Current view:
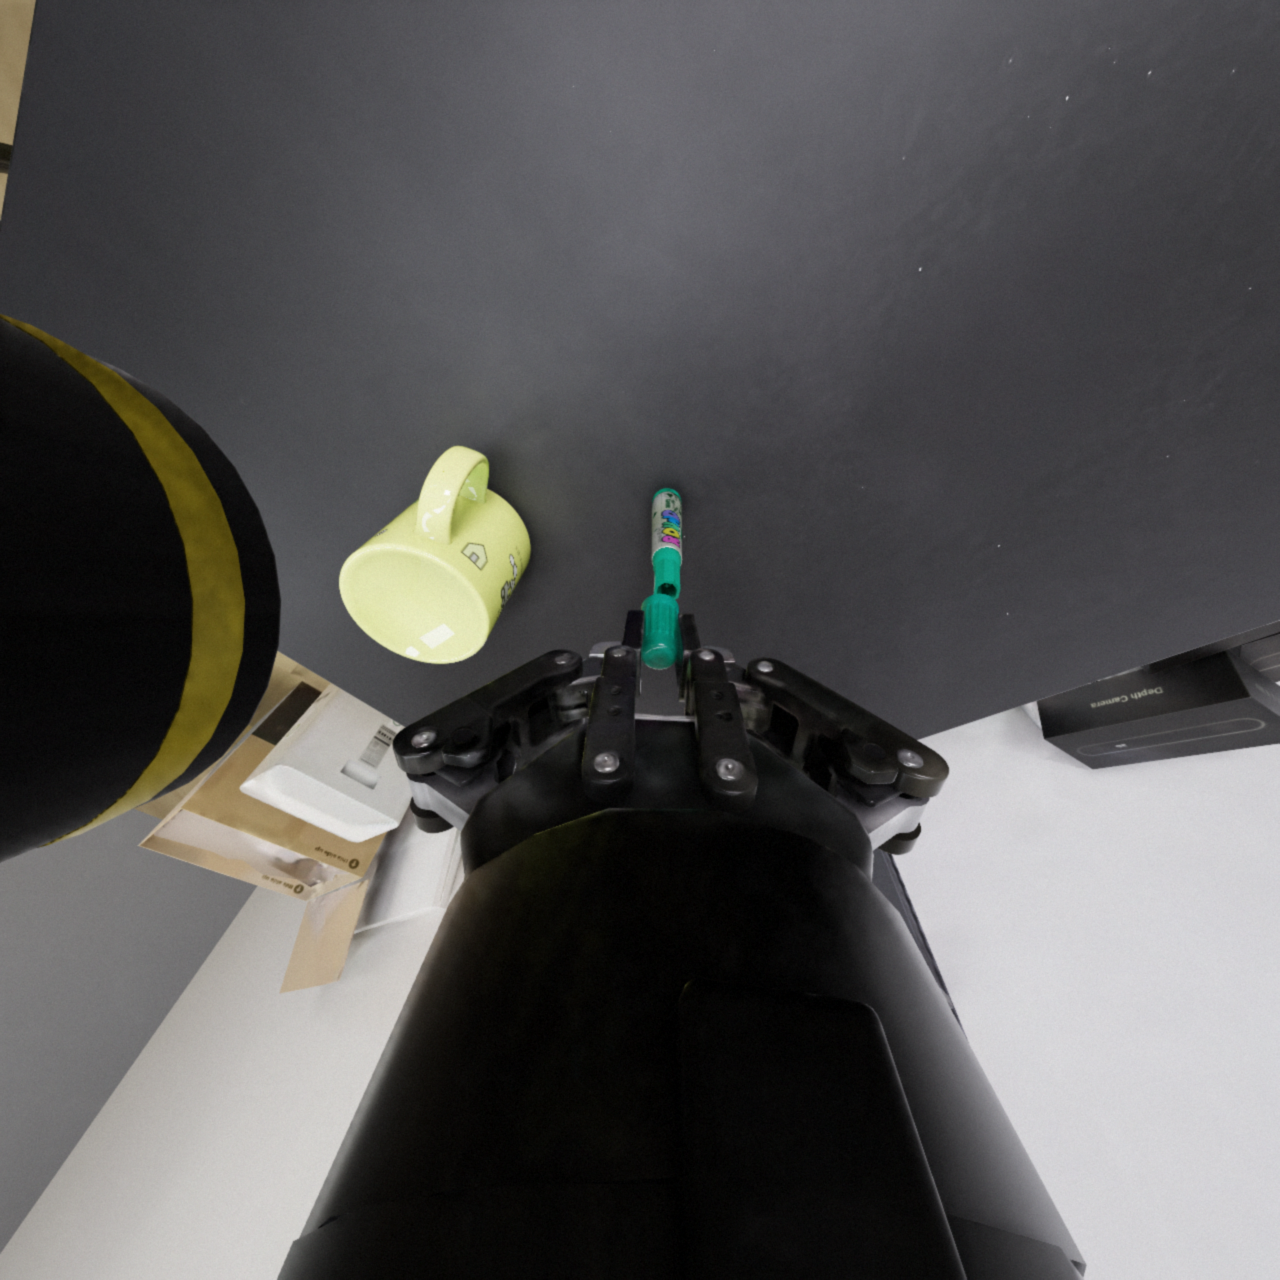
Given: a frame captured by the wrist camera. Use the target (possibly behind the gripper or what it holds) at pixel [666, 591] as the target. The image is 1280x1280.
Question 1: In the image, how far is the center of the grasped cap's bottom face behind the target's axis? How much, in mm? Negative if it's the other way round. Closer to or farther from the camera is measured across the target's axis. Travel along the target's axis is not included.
0.5
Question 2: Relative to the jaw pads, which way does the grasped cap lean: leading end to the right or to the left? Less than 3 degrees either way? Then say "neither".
neither
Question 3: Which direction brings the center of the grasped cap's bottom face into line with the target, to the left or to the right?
right
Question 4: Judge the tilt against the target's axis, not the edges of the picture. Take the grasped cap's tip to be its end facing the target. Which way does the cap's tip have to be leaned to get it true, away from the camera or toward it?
Away
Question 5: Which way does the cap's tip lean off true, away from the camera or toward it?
Toward
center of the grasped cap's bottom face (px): (659, 609)
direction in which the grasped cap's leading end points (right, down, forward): [0.05, -0.66, 0.75]
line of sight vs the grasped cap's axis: 37 degrees
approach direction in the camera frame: [0.05, -0.63, 0.77]
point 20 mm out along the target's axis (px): (666, 616)
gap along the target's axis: 13.7 mm
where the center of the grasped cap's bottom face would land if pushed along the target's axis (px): (659, 592)
